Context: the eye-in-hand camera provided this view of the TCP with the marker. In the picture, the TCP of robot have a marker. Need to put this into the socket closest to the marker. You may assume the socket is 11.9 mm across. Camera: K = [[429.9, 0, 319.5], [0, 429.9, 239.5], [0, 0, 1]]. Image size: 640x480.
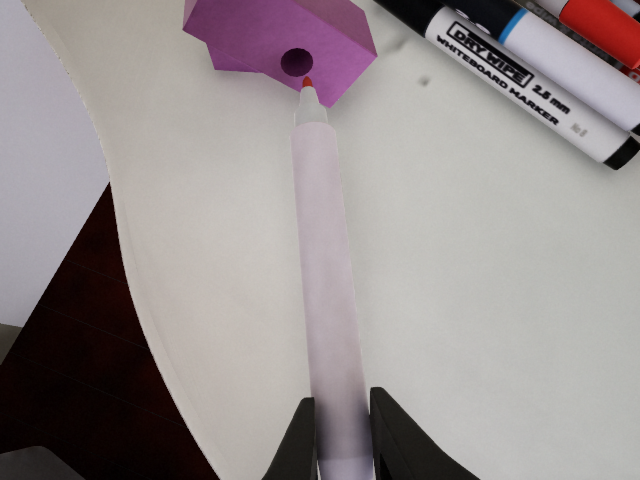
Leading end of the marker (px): (306, 76)
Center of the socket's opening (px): (296, 62)
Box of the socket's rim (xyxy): [280, 48, 313, 76]
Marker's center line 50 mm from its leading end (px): (320, 209)
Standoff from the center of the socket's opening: 13.7 mm
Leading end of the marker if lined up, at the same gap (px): (300, 87)
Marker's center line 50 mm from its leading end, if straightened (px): (324, 191)
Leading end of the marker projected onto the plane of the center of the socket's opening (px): (302, 52)
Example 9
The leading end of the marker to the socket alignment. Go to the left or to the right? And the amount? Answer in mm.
Left, 2.7 mm
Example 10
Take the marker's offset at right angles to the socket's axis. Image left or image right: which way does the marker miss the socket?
Image right
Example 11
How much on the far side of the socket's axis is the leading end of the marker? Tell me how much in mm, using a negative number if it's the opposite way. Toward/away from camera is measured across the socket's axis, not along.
-3.9
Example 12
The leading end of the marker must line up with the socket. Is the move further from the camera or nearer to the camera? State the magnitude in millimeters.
Further, 3.9 mm
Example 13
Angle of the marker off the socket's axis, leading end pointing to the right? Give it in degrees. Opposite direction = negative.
2
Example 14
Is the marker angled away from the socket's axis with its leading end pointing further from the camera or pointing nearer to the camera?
Nearer
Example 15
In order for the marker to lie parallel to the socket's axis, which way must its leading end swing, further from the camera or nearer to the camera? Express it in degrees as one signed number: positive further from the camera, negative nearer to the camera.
11
